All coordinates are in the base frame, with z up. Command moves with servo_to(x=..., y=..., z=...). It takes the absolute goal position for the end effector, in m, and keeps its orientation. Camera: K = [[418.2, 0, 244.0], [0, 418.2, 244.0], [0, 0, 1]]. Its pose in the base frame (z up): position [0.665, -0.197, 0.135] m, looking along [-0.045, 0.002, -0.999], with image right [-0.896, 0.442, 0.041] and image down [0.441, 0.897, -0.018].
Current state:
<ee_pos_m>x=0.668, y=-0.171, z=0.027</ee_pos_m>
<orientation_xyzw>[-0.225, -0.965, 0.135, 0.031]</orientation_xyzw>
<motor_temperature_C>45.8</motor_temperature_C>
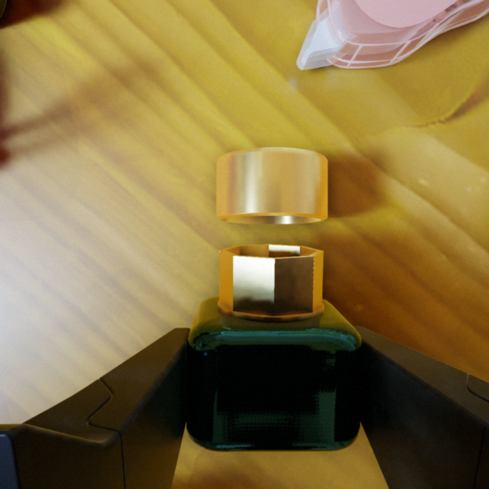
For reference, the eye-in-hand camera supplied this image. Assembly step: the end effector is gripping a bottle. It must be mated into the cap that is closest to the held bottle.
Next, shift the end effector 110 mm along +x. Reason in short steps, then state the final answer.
Now at x=0.668, y=-0.171, z=0.027
Move by x=0.110, y=0.000, z=0.000
x: 0.668 + 0.110 = 0.778
y: -0.171 + 0.000 = -0.171
z: 0.027 + 0.000 = 0.027
So: servo_to(x=0.778, y=-0.171, z=0.027)
